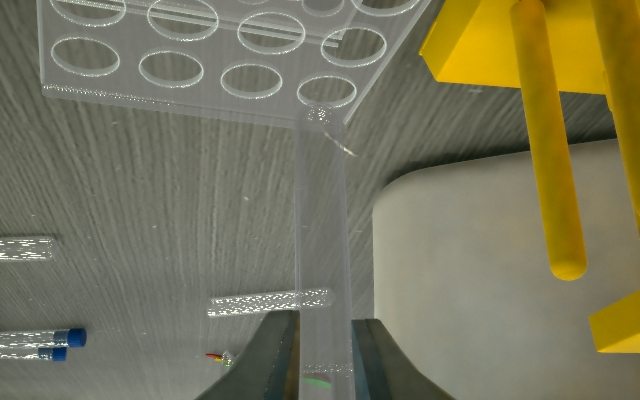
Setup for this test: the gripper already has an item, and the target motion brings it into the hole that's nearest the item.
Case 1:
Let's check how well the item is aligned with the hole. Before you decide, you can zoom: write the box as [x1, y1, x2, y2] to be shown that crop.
[170, 30, 440, 300]
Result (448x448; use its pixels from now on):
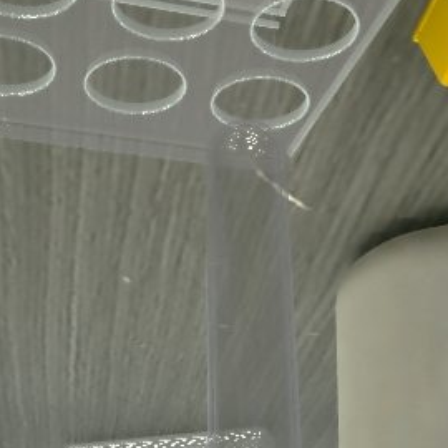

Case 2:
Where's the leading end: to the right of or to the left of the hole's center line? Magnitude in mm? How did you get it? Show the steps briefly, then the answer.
Leading end at [245, 126], hole at [260, 105]
Gap along the axis ≈ 3.4 mm
Pushed straight in, it lands at [244, 106]
Its miss has a component of 16.0 px to the left
Scale that way ≈ 6.84 px/mm
Offset = 16.0 / 6.84 = 2.3 mm
Answer: 2.3 mm left

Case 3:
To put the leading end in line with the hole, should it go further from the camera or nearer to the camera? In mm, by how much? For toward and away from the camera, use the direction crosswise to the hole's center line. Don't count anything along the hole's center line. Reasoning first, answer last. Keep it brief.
Leading end at [245, 126], hole at [260, 105]
Gap along the axis ≈ 3.4 mm
Pushed straight in, it lands at [244, 106]
Its miss has a component of 0.2 px further from the camera
Scale that way ≈ 3.69 px/mm
Offset = 0.2 / 3.69 = 0.1 mm
Answer: 0.1 mm nearer

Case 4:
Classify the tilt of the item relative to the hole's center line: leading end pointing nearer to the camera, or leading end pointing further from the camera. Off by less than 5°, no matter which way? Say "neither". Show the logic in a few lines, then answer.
Leading end at [245, 126]
30 mm back along its center line: [250, 312]
If it were straight, that would be at [252, 317]
The difference has a component of 4.2 px nearer to the camera
At about 2.83 px/mm, that's 4.2 / 2.83 = 1.5 mm
Its rear end leans asin(1.5 / 30) = 3° that way, so its leading end points further from the camera
Answer: neither
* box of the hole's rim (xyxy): [214, 79, 306, 130]
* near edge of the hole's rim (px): [259, 79]
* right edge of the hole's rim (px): [307, 103]
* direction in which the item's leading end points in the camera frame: [-0.03, -0.89, 0.45]
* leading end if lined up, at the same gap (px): [261, 125]
